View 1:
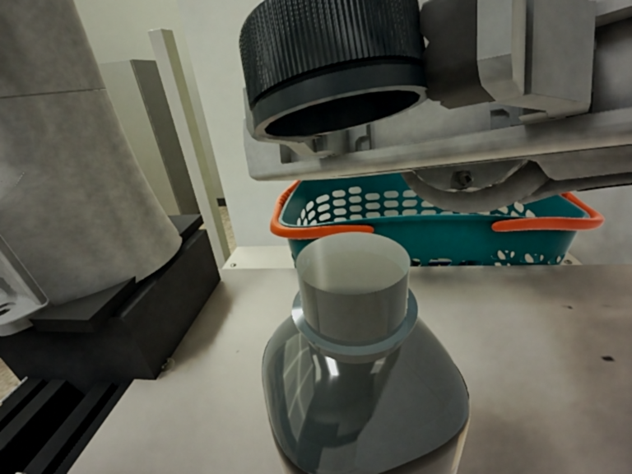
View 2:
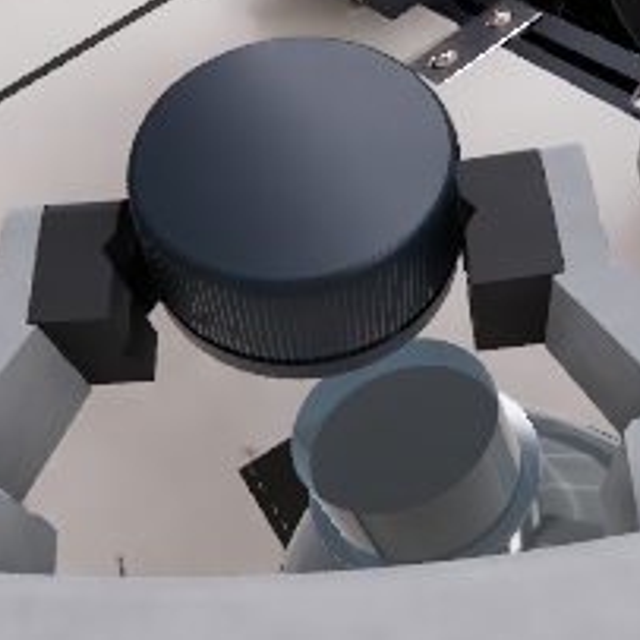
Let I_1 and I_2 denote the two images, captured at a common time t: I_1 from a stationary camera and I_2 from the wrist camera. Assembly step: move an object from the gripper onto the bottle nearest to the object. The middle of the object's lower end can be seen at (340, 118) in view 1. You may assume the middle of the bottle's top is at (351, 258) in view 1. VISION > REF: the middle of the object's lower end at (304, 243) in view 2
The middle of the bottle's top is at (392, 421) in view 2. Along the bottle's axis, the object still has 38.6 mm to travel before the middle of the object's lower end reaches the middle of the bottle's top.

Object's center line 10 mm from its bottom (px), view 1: (332, 71)
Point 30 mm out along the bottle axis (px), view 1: (347, 154)
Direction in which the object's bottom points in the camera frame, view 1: [0.19, 0.97, 0.17]
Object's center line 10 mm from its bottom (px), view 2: (297, 195)
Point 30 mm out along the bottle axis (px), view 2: (325, 297)
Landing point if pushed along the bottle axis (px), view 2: (393, 411)
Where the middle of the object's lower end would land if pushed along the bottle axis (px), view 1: (347, 261)
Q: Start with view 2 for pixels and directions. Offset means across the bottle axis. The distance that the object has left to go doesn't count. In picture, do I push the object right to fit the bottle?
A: No
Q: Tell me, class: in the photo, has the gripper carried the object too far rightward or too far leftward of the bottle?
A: It has carried it too far rightward.
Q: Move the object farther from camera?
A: No
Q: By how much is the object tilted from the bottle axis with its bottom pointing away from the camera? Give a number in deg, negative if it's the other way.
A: 15
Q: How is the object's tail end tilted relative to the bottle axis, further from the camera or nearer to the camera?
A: Nearer
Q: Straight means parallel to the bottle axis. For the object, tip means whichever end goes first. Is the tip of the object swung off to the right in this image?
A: No.
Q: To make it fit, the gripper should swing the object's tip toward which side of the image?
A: Right
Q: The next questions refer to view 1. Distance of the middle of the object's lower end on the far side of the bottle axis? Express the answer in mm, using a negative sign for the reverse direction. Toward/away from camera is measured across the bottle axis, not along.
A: -1.4
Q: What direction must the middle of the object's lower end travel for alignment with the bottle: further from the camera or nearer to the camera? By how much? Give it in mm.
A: 1.4 mm further
